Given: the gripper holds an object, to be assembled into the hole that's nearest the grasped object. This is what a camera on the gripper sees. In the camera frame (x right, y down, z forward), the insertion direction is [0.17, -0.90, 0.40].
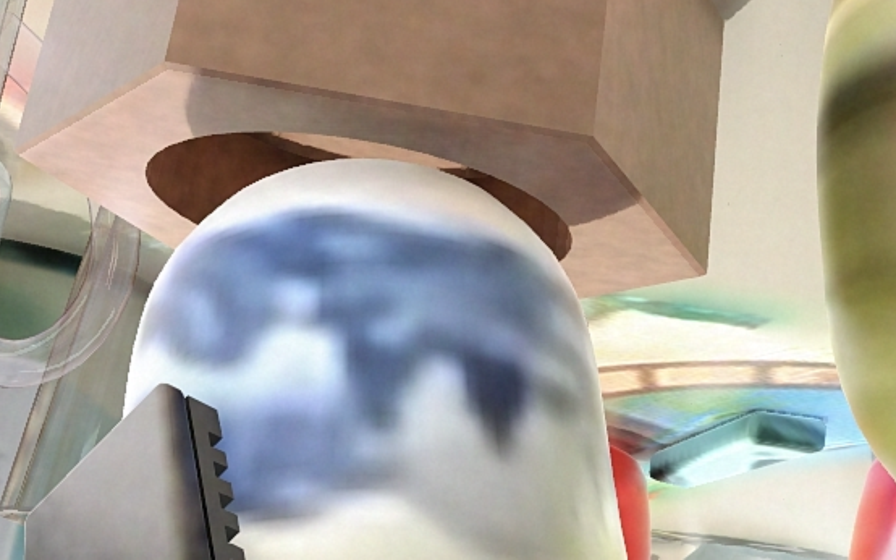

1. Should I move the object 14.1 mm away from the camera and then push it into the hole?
Not yet. Swing the object's rear end 8 deg left and 17 deg away from the camera, pivoting on its leading end. Then make that move, and push it straight in.

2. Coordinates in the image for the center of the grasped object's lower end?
(362, 242)

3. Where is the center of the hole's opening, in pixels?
(355, 215)

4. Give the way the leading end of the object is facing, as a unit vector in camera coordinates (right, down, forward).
[0.02, -0.76, 0.65]

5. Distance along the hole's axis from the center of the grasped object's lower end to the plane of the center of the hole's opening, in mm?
8.1 mm

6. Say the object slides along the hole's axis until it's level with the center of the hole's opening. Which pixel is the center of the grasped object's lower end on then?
(371, 186)

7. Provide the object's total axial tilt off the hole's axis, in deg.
19 deg
